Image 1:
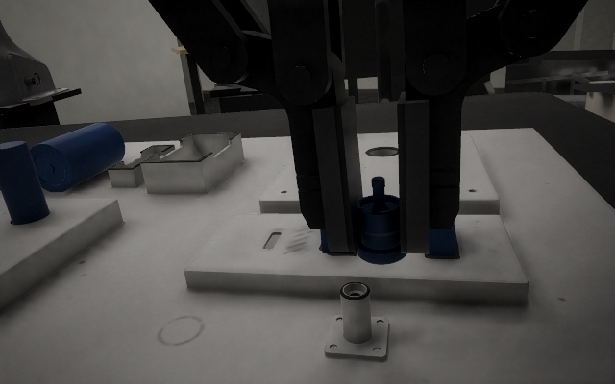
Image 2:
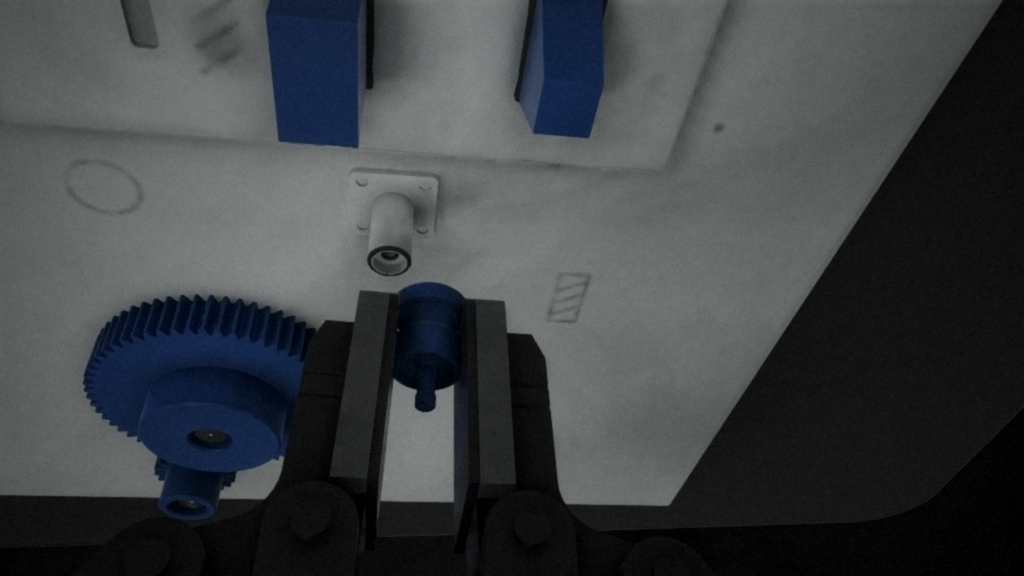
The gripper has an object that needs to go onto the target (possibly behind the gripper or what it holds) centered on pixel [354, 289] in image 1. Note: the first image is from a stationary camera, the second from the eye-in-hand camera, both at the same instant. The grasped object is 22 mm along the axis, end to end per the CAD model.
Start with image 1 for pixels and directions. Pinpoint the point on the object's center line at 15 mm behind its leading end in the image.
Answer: (379, 201)
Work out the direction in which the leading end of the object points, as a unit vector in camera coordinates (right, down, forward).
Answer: [0.11, 0.92, 0.37]
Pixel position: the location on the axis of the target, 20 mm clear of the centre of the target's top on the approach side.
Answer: (350, 225)
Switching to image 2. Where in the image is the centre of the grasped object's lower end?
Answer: (430, 304)
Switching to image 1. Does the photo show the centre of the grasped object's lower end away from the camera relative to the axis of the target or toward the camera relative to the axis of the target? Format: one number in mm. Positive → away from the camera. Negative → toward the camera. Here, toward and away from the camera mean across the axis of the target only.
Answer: 1
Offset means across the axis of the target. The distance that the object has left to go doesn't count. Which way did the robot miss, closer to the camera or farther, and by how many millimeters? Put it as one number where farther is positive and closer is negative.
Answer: +1 mm
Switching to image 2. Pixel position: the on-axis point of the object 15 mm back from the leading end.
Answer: (426, 373)
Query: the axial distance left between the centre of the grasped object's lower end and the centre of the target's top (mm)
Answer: 11 mm
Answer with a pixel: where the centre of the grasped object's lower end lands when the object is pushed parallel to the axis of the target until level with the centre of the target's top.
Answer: (431, 259)
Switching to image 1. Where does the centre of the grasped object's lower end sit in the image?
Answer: (382, 252)
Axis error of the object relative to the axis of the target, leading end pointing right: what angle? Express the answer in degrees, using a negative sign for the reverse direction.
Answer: 1
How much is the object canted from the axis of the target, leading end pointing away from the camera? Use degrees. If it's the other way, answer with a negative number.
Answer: 1
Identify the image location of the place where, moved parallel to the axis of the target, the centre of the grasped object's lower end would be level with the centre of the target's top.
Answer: (383, 287)
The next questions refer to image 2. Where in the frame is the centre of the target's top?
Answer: (389, 262)
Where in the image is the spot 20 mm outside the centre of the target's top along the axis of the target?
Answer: (383, 347)
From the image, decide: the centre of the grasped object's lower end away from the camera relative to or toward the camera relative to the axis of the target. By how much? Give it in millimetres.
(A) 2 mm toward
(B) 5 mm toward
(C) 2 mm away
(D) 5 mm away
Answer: A
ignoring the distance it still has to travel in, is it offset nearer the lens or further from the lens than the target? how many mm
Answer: nearer the lens, 2 mm
